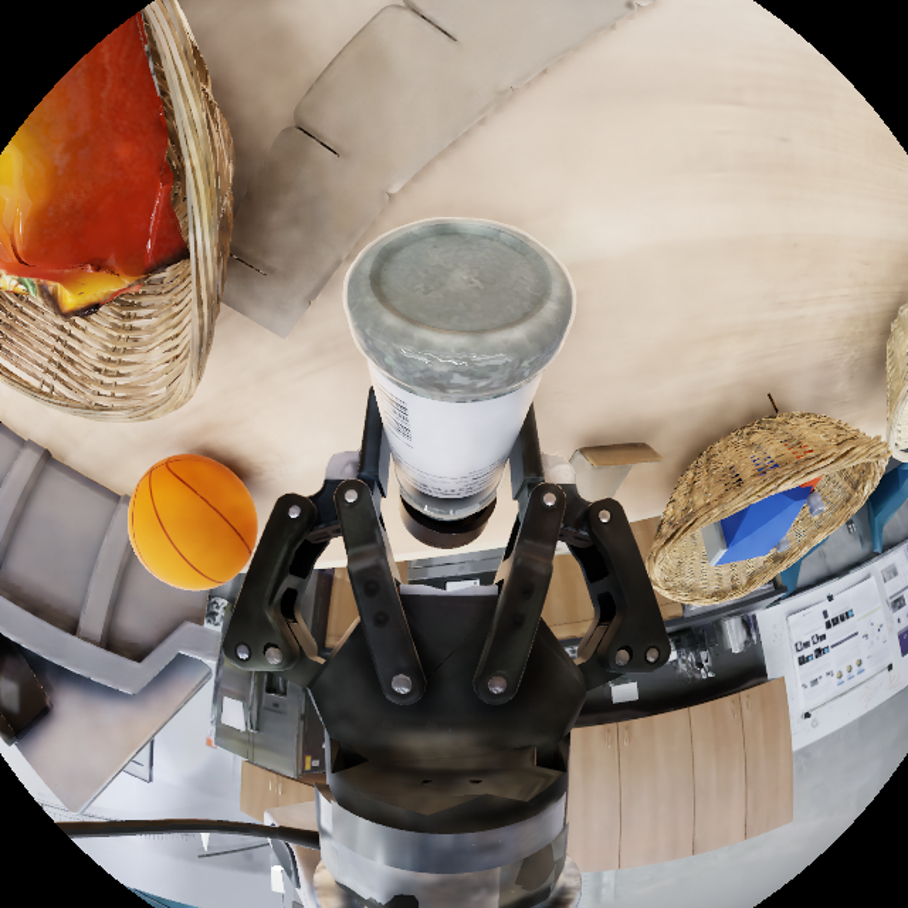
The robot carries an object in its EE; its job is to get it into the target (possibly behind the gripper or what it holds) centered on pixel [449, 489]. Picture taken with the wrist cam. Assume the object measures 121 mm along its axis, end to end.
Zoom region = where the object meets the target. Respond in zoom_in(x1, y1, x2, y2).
zoom_in(160, 130, 680, 650)
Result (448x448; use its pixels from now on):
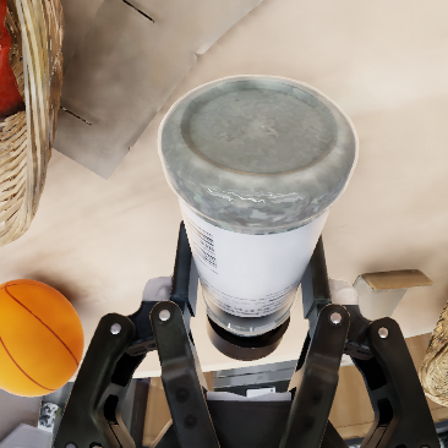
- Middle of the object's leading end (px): (248, 300)
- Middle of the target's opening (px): (249, 309)
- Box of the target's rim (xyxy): [212, 280, 283, 342]
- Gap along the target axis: 9.0 mm
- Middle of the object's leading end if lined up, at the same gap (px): (251, 301)
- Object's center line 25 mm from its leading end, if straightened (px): (255, 272)
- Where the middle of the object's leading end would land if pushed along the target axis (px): (245, 309)
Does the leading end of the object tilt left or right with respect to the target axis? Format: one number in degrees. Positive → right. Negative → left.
3
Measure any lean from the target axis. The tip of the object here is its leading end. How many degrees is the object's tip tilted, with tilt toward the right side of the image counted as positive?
3°
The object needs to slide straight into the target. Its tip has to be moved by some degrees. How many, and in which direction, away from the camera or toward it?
15 degrees, toward the camera.
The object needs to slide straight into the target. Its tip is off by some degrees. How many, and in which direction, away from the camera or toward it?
15 degrees, away from the camera.
